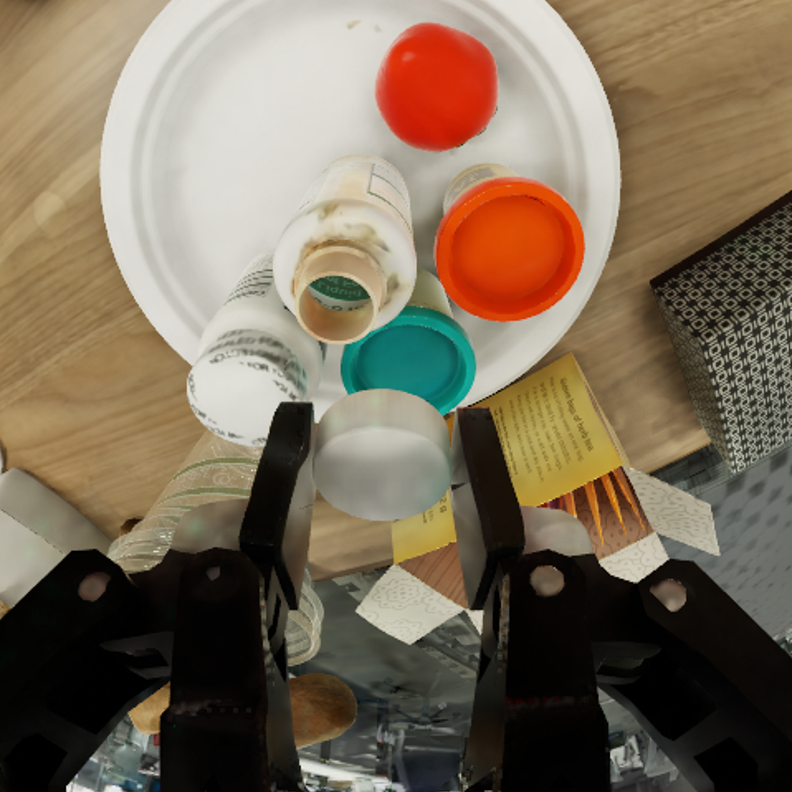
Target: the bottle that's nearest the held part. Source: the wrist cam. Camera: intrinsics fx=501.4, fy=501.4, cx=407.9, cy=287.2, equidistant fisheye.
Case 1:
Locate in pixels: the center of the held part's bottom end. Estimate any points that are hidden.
(382, 439)

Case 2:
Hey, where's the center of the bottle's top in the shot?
(335, 310)

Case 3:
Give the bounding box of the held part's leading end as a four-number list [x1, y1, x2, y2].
[316, 387, 449, 483]

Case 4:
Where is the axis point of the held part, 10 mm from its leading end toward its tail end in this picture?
(381, 475)

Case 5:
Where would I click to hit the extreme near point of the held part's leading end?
(391, 387)

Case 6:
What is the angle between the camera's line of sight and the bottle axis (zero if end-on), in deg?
30.5

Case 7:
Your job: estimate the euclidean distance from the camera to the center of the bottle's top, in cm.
12.7 cm

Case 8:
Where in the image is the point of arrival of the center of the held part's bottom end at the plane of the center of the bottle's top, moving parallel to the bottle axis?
(386, 345)

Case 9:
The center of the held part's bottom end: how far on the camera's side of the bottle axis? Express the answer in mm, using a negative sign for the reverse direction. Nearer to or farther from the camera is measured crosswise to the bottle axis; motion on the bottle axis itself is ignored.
-8.8

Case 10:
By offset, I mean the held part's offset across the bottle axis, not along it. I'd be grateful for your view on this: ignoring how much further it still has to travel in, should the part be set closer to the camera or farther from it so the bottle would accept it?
closer
